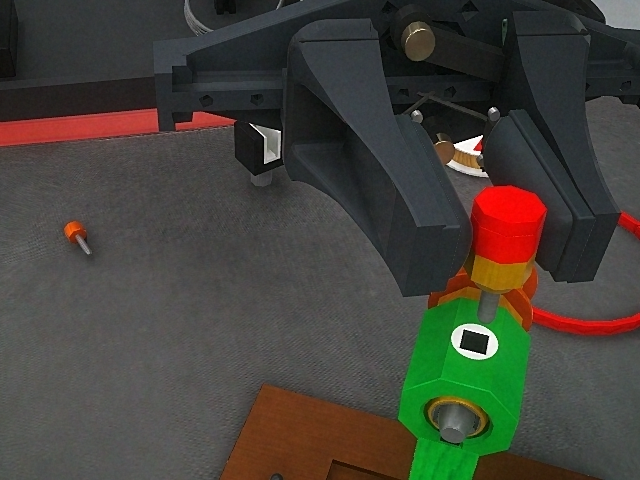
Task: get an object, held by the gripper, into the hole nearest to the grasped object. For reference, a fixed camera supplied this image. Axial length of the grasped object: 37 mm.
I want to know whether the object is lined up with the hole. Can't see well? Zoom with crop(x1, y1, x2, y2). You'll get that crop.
crop(380, 190, 560, 370)
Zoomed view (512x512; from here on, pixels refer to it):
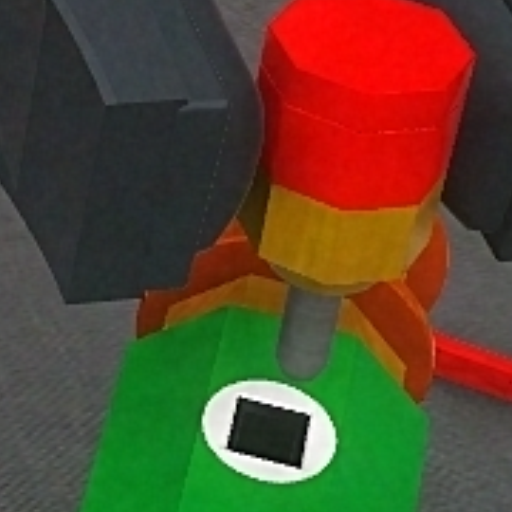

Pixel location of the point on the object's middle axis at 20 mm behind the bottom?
[336, 199]

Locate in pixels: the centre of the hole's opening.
[269, 430]

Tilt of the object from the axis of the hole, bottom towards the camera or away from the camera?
Towards

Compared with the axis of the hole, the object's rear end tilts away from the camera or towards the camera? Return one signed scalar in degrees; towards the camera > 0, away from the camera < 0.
-7

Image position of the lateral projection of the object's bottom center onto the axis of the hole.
[291, 348]

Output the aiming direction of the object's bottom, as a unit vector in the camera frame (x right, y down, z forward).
[-0.05, 0.82, 0.58]

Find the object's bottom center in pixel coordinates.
[298, 371]

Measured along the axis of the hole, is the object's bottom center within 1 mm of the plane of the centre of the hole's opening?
No

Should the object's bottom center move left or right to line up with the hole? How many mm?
1.1 mm left

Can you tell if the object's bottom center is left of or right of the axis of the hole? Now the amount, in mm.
1.1 mm right

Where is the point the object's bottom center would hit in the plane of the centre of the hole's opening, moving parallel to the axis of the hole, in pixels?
[275, 453]

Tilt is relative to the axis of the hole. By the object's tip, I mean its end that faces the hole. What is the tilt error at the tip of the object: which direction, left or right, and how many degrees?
Right, 3°

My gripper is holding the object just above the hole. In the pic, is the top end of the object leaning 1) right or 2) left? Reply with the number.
2

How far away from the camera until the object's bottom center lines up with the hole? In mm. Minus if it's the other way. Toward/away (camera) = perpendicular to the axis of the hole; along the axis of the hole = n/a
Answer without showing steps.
+2.7

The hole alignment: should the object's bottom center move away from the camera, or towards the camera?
Away
